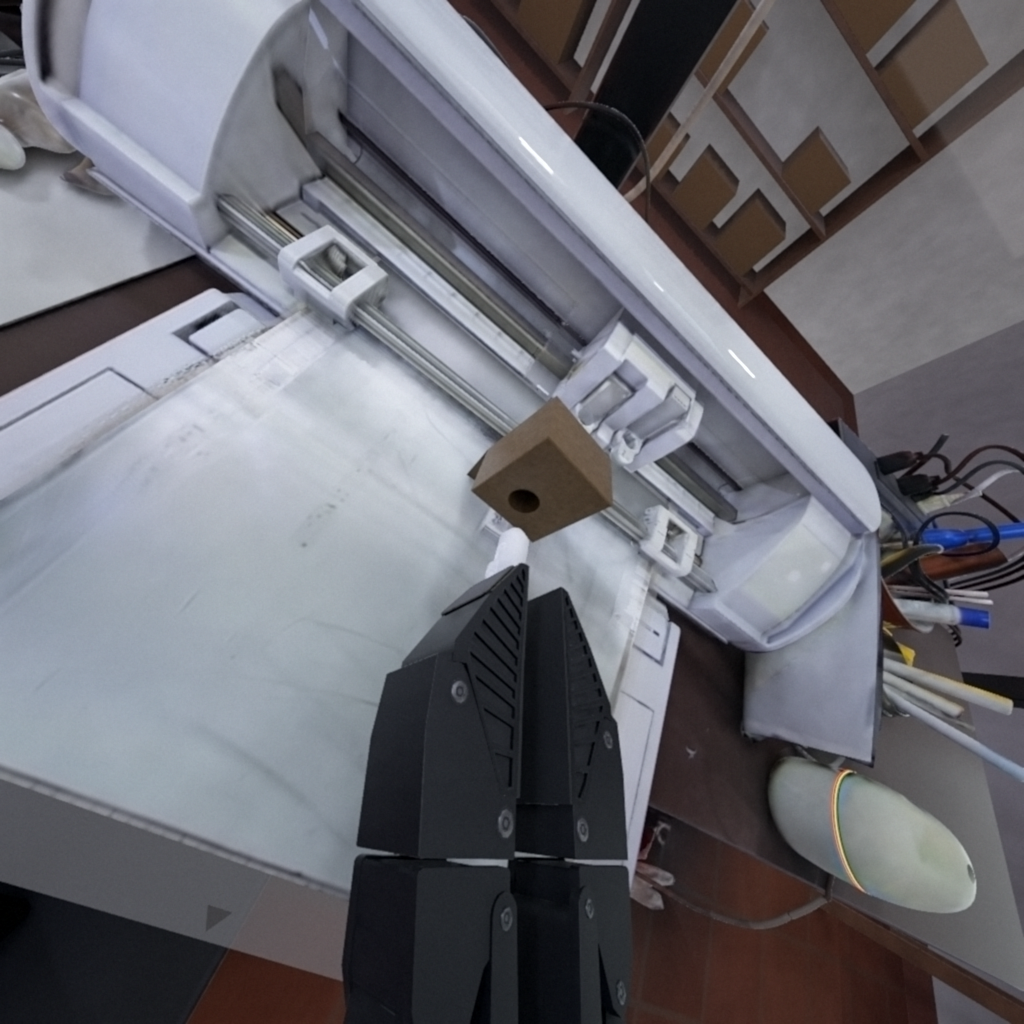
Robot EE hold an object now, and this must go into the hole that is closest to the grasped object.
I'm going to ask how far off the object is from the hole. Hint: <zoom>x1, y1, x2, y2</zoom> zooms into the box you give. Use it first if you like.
<zoom>470, 460, 590, 580</zoom>
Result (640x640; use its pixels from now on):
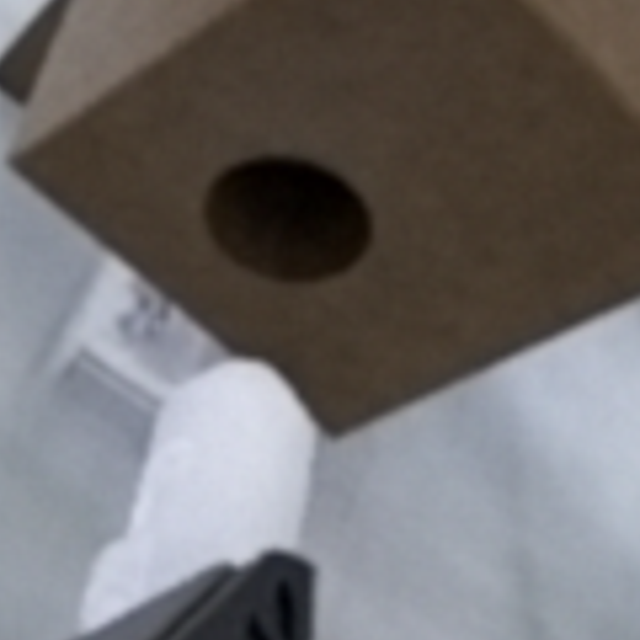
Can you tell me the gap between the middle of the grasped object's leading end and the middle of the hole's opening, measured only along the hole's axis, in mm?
15 mm
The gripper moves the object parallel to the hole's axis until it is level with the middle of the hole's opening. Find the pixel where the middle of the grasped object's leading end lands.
(275, 266)
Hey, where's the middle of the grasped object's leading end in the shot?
(248, 379)
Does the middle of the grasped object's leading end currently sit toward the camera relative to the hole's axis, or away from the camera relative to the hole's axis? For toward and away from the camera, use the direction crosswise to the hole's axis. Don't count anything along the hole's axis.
Away
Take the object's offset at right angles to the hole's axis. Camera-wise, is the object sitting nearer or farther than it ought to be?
farther
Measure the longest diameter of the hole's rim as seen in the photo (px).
173 px
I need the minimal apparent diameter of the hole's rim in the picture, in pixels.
124 px
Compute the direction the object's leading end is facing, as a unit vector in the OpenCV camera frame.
[0.19, -0.79, 0.59]
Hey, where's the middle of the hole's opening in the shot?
(286, 221)
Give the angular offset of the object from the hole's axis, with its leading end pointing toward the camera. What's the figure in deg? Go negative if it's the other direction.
8
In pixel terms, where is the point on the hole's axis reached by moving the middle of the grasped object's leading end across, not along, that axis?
(259, 334)
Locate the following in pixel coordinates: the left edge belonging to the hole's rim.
(202, 201)
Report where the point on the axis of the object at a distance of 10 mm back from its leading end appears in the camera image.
(227, 473)
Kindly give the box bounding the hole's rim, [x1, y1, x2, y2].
[202, 155, 372, 283]
